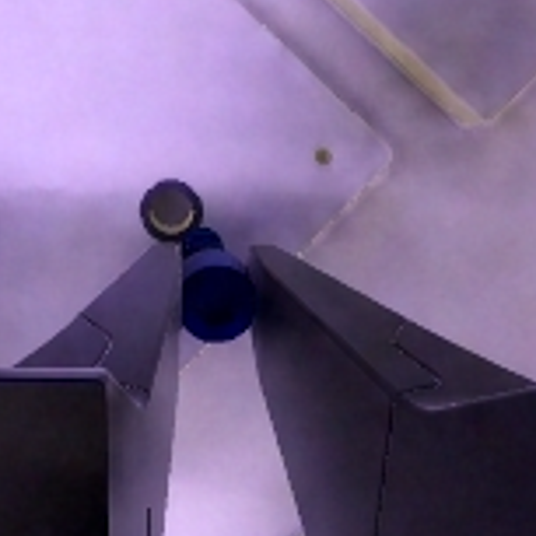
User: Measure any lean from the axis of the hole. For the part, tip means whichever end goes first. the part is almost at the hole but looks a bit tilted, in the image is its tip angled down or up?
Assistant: its tip is angled up.
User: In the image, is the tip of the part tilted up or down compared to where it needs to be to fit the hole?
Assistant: up
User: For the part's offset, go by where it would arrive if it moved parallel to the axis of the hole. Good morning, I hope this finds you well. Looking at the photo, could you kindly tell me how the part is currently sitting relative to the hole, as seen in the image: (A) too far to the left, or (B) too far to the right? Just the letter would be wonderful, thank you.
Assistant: B
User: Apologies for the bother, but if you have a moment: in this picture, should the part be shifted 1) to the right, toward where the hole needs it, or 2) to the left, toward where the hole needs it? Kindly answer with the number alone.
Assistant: 2
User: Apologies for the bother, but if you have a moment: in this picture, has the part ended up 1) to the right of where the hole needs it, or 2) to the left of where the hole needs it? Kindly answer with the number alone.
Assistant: 1
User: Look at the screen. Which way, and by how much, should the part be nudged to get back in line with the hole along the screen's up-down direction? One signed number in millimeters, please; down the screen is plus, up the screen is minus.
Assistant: -6.6 mm
